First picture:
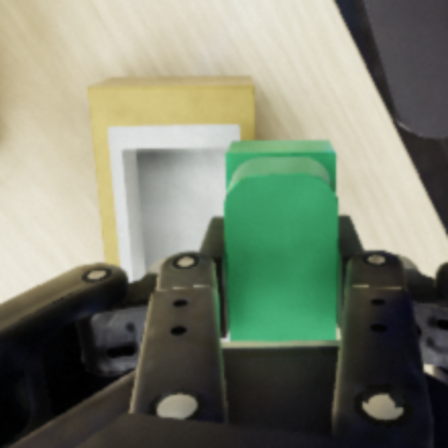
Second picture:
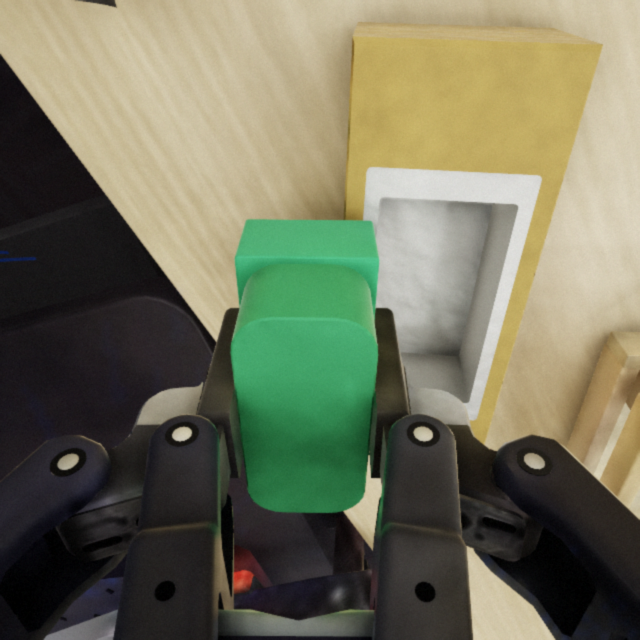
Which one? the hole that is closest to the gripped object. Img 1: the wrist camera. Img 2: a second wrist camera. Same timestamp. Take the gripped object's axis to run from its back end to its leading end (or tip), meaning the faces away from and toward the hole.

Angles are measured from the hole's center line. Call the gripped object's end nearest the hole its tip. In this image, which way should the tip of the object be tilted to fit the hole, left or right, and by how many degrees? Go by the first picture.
Left, 5 degrees

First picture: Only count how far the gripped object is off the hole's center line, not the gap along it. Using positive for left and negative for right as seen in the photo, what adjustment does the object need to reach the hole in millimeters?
+32.8 mm

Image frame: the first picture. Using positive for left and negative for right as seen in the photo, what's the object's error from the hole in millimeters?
-32.8 mm

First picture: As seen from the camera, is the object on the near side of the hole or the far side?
near

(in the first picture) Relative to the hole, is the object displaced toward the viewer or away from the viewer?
Toward the viewer

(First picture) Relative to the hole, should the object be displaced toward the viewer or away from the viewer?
Away from the viewer
